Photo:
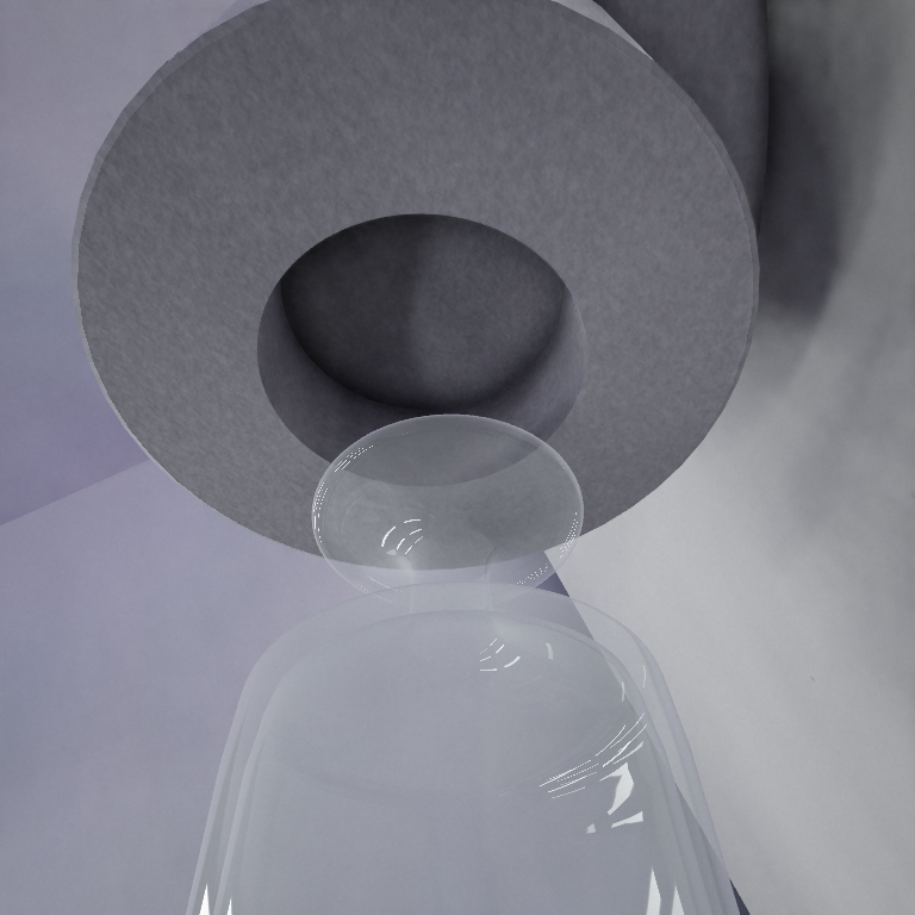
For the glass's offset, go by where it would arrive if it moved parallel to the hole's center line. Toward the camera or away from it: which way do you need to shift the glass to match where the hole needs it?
Toward
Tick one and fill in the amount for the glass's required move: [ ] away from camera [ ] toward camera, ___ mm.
Toward camera, 32 mm
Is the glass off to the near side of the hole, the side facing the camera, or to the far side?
far
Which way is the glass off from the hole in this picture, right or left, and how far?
Right, 4 mm
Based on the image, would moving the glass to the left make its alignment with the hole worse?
No
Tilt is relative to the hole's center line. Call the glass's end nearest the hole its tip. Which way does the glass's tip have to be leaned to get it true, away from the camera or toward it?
Toward
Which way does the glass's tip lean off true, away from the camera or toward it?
Away
